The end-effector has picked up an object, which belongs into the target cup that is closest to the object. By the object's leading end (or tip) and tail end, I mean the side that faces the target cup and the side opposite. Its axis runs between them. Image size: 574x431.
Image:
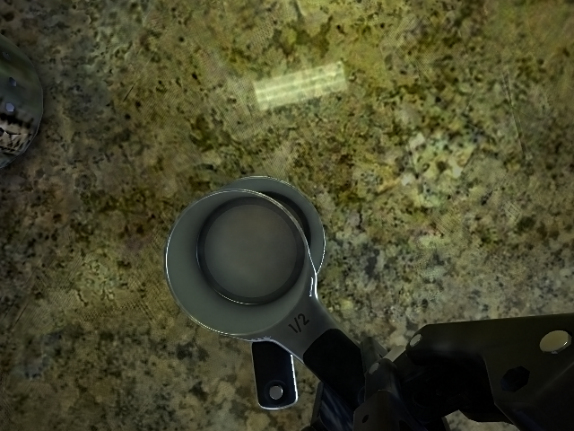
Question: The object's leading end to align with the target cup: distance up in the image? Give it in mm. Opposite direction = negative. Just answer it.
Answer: +3.8
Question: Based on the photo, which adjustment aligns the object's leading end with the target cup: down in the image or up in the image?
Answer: up
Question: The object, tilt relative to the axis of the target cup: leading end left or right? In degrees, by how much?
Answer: 5 degrees right
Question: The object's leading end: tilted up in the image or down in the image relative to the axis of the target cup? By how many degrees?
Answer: 4 degrees up
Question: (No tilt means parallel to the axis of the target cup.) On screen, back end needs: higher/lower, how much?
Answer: Higher, 4°
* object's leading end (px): [250, 251]
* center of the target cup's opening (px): [257, 242]
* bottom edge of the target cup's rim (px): [257, 308]
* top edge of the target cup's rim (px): [258, 177]
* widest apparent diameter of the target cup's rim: 131 px
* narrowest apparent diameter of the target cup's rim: 128 px
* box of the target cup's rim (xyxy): [194, 177, 322, 308]
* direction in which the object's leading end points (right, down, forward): [0.09, -0.06, 0.99]
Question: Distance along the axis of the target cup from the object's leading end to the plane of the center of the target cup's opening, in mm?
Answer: Can't tell exactly from nearly end-on: about 12 to 32 mm. A look from the side would help.
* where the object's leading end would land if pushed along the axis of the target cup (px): [253, 248]
